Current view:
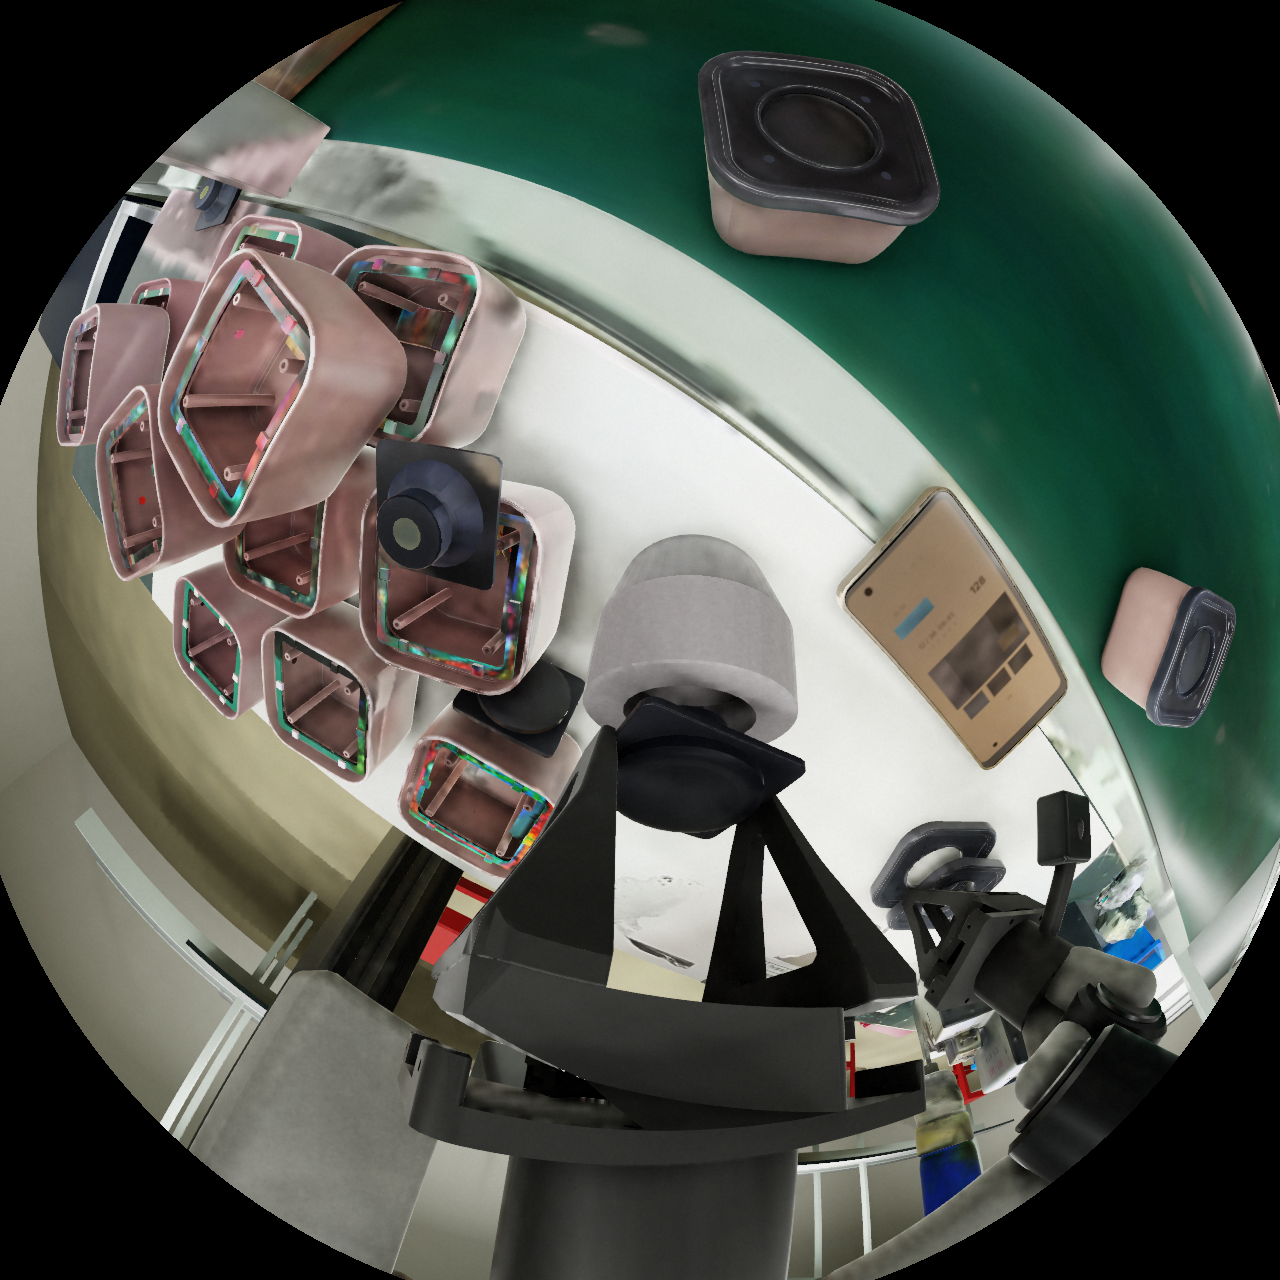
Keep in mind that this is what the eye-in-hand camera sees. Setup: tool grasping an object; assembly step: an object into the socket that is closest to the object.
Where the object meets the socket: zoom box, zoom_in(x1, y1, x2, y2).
zoom_in(550, 610, 810, 870)
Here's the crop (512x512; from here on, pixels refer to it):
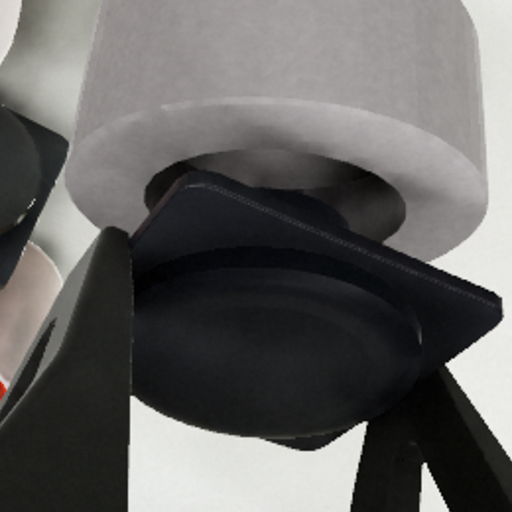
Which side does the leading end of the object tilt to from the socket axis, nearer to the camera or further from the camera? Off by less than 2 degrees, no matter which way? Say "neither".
Further
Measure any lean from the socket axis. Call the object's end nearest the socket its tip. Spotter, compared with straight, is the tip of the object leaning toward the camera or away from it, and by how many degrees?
Away from the camera, 18°
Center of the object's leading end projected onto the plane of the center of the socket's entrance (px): (272, 211)
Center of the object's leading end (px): (270, 243)
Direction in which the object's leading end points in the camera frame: [0.11, -0.62, 0.77]
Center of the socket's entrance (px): (274, 211)
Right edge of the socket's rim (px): (405, 219)
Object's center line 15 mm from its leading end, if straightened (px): (262, 330)
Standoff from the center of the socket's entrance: 5.8 mm
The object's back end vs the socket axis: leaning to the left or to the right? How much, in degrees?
Right, 1 degree
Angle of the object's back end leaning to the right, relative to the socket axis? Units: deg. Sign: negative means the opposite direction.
1
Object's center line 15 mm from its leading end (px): (265, 318)
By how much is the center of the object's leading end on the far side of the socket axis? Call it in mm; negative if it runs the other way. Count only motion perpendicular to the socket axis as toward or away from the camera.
0.0
